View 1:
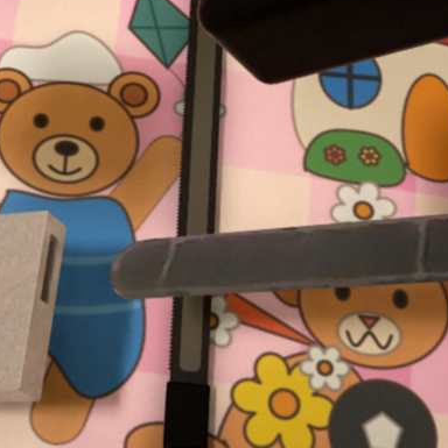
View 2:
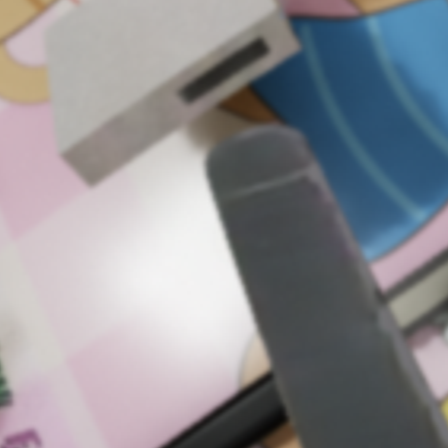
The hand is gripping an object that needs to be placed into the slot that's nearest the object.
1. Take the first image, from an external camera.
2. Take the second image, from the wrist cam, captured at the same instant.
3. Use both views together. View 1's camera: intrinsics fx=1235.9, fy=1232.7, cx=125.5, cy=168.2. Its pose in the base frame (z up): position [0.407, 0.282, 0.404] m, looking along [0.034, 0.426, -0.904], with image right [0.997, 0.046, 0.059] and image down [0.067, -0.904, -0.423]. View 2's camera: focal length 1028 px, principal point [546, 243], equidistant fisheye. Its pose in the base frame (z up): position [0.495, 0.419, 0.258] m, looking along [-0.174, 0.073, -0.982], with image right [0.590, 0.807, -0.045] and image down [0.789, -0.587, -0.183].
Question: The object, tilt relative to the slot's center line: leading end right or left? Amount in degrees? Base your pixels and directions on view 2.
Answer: 0°
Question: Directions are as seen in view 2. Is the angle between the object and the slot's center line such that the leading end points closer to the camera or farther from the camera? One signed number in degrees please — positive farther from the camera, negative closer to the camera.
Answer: +1
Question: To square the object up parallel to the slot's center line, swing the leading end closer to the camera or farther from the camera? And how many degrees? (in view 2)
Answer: 1° closer
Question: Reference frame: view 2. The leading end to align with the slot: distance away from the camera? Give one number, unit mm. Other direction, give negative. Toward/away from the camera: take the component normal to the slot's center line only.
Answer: -2.6
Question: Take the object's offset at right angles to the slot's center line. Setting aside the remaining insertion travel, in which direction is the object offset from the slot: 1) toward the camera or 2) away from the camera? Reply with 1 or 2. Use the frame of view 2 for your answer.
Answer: 2
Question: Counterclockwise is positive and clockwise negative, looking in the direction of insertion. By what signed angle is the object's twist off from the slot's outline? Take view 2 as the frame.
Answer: -20°
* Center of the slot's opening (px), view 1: [49, 268]
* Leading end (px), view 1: [113, 270]
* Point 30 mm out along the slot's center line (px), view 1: [146, 262]
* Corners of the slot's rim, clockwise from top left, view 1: [50, 233], [58, 238], [48, 305], [40, 299]
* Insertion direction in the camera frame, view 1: [-0.89, 0.10, 0.44]
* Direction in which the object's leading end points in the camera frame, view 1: [-0.89, 0.10, 0.45]
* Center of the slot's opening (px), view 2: [223, 71]
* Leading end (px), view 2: [248, 136]
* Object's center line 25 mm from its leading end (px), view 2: [282, 220]
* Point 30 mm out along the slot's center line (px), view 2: [258, 160]
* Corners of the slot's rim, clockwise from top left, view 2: [175, 92], [261, 35], [271, 51], [186, 106]
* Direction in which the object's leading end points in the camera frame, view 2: [-0.44, -0.62, 0.65]
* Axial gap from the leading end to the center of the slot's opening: 19.0 mm
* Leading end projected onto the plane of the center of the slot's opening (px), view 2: [227, 82]
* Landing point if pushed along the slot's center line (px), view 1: [53, 274]
